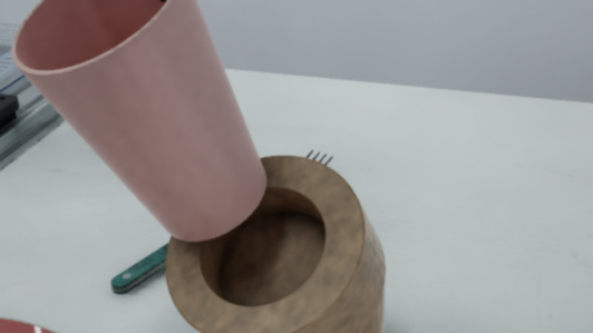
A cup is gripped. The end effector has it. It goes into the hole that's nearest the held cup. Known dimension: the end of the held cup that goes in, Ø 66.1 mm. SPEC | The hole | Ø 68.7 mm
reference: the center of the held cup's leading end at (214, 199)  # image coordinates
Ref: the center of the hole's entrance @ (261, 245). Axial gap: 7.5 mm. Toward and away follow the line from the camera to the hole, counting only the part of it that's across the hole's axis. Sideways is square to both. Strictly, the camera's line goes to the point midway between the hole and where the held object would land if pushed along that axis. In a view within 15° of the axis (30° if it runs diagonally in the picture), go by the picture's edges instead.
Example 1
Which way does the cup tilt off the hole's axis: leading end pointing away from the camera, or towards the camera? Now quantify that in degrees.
towards, 13 degrees

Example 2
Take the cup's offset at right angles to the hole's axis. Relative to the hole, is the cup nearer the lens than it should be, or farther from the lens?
Farther

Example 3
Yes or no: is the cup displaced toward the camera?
No

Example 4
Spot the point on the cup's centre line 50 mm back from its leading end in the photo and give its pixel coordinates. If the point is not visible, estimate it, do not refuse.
(172, 131)

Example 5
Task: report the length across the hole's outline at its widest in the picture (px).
134 px

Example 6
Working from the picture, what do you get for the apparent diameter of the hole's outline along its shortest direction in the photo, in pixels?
110 px

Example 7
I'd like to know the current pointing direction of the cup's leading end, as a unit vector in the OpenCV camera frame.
[0.42, 0.64, 0.64]

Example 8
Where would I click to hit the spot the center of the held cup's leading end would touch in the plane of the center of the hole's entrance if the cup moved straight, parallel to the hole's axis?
(220, 206)
